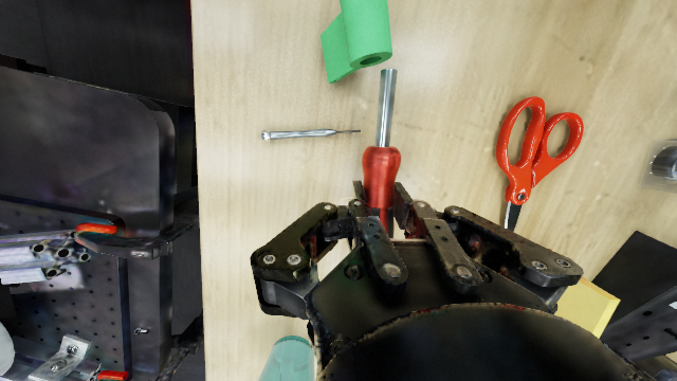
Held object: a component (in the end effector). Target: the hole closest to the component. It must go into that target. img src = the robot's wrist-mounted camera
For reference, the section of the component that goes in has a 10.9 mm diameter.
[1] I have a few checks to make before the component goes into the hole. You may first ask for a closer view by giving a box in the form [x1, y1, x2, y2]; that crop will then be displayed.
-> [310, 10, 430, 130]
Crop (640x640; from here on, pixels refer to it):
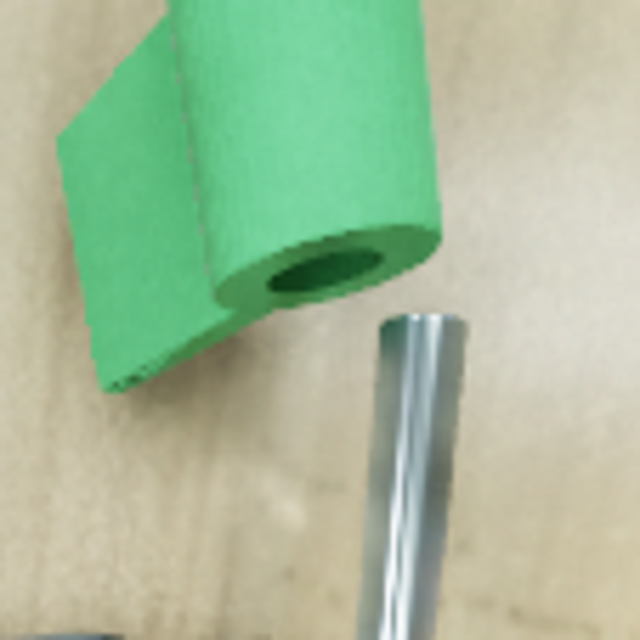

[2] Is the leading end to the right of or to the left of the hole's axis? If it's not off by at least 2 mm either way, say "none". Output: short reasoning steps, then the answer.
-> Leading end at (423, 322), hole at (324, 272)
Gap along the axis ≈ 8.6 mm
Pushed straight in, it lands at (415, 243)
Its miss has a component of 94.6 px to the right
Scale that way ≈ 8.57 px/mm
Offset = 94.6 / 8.57 = 11.0 mm
=> right

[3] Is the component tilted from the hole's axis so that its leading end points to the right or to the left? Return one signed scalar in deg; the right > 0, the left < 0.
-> 12
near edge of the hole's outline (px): (320, 255)
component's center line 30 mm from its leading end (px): (400, 579)
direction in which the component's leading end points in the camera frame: [0.02, -0.95, -0.32]
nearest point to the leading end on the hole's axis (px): (334, 347)
